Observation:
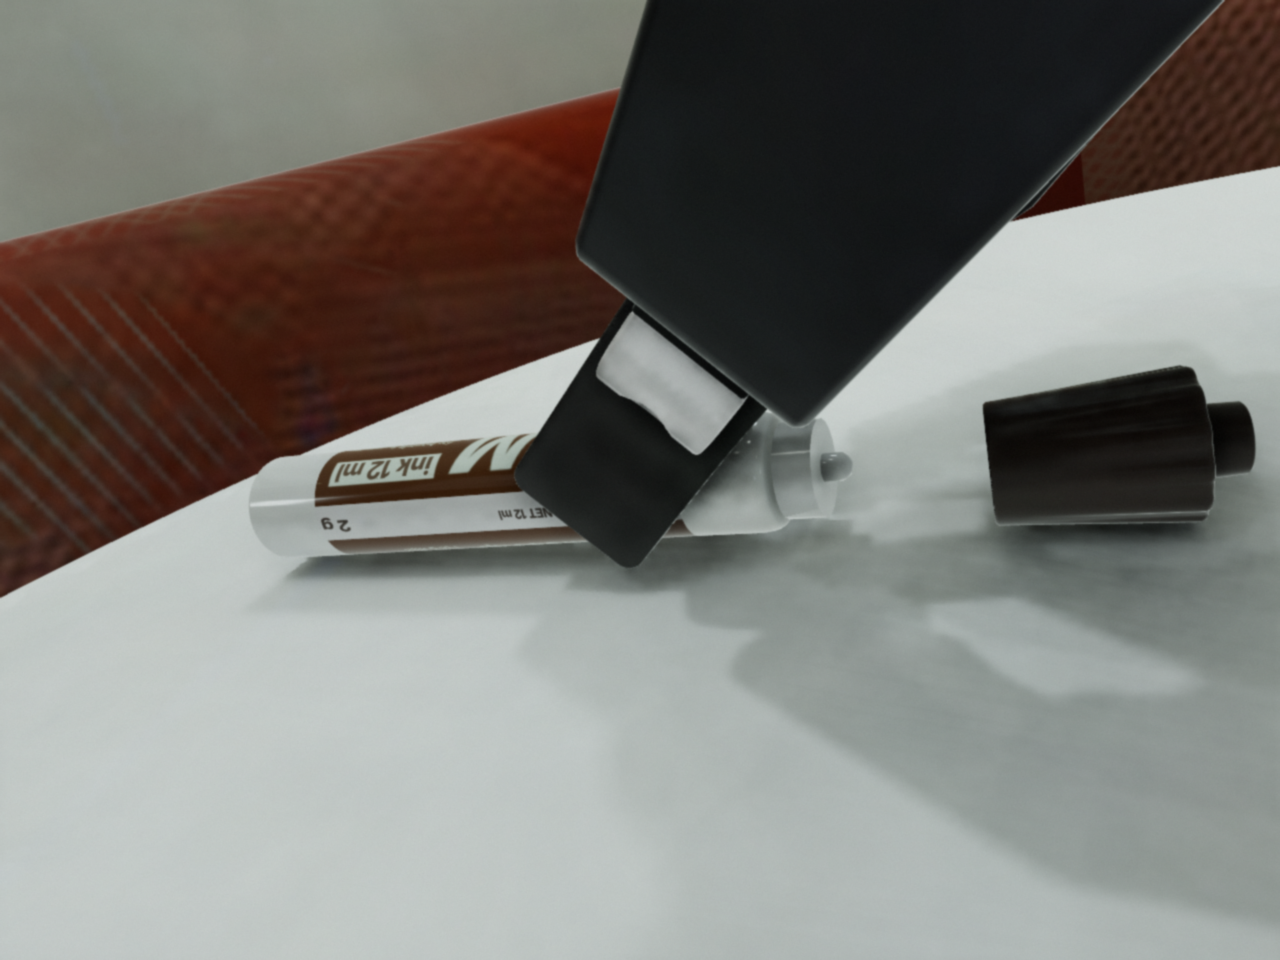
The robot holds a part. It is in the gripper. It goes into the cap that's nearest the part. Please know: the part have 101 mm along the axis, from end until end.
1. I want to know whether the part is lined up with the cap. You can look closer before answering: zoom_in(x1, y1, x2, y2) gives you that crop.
zoom_in(670, 260, 1030, 620)
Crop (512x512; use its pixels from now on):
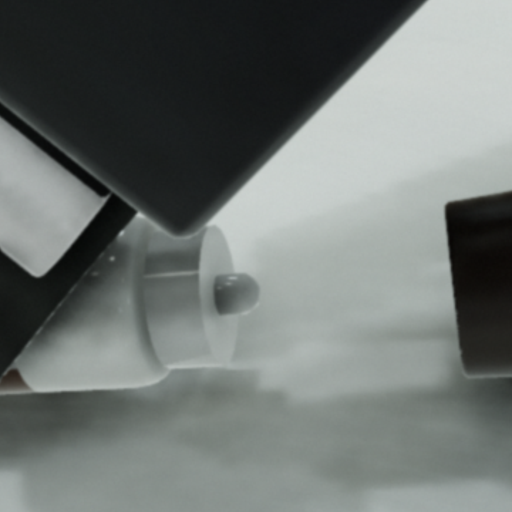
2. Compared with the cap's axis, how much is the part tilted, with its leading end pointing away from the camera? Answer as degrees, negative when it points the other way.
-6
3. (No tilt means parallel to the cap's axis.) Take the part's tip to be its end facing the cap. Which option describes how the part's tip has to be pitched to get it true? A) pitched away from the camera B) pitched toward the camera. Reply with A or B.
A
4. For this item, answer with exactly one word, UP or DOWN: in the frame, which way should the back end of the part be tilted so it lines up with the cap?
DOWN
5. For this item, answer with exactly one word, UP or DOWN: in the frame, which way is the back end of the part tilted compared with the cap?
UP
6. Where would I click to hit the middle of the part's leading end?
[260, 291]
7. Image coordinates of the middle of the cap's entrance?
[453, 290]
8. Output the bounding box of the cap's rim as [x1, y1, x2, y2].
[444, 210, 462, 369]
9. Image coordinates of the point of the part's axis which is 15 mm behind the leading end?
[108, 303]
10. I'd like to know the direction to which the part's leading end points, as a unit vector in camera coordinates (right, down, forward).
[0.90, -0.07, -0.43]
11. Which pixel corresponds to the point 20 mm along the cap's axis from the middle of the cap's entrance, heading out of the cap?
[231, 313]
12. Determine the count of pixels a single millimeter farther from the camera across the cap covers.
0.1
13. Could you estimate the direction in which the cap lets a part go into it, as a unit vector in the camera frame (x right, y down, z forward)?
[0.94, -0.11, -0.33]
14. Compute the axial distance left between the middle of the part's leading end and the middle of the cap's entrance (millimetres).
17 mm
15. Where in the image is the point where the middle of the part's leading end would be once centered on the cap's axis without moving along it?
[264, 310]
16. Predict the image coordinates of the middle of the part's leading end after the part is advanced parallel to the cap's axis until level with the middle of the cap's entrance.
[451, 270]
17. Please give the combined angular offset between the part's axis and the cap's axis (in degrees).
7°
